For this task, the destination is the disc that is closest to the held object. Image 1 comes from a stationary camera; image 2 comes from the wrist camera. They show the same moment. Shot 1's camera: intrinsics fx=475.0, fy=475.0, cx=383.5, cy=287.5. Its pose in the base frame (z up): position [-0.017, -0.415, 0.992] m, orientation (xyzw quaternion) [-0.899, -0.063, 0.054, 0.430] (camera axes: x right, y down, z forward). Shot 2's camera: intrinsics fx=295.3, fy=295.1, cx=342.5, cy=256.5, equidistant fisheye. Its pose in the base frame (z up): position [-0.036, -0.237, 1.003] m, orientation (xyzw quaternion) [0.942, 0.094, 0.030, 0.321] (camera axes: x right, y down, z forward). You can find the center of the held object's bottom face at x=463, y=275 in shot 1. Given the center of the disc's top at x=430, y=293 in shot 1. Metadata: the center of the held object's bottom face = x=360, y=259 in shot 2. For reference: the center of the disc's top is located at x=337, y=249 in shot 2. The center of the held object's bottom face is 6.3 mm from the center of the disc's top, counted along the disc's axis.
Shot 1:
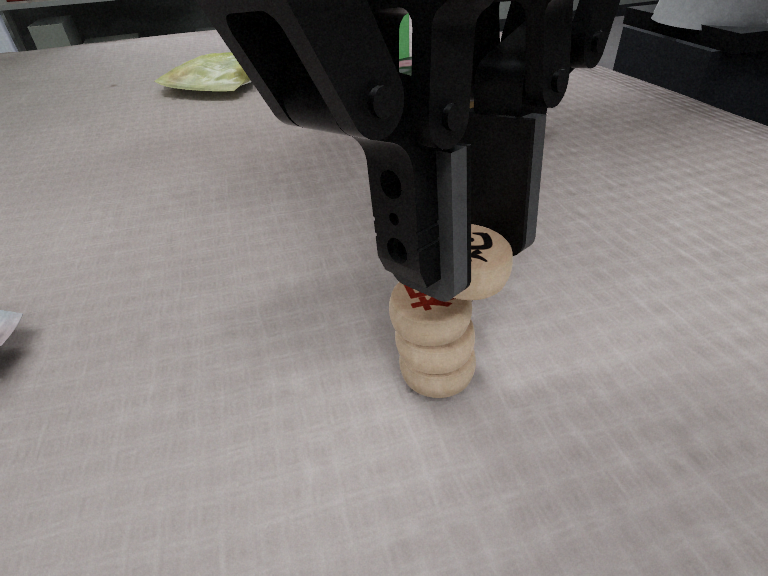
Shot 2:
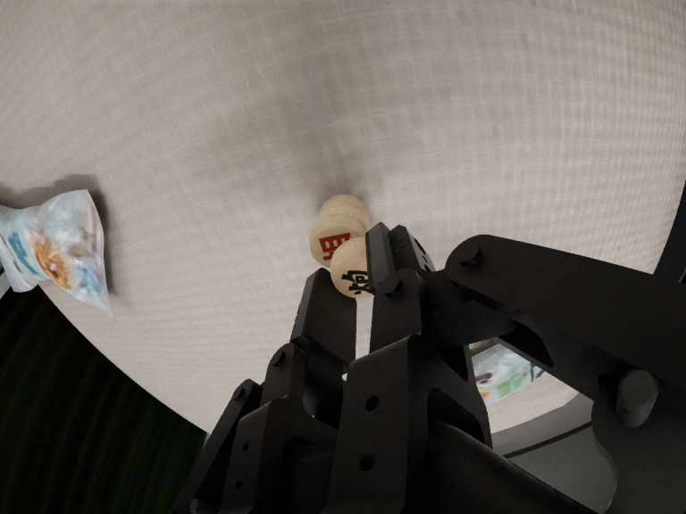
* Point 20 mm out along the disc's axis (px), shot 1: x=431, y=235
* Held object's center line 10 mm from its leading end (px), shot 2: x=363, y=276
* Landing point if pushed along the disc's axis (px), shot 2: x=359, y=250
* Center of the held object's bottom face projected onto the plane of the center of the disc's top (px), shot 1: x=462, y=293
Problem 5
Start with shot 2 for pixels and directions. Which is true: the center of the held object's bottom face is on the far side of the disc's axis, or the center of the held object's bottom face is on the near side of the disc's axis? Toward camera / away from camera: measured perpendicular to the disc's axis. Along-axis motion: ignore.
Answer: Far side
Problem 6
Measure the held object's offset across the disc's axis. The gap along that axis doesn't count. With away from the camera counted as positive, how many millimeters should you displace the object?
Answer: -0.9 mm
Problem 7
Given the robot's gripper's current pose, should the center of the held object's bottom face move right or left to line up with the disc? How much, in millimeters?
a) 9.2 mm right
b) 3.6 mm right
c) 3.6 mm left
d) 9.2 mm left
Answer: d
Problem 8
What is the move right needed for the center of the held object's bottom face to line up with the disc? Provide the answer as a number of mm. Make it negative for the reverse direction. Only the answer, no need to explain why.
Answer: -9.2
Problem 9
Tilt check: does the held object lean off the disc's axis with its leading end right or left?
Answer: Left
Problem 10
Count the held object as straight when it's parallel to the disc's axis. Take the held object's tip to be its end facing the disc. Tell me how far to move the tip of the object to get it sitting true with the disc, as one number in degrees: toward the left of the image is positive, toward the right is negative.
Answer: -4°
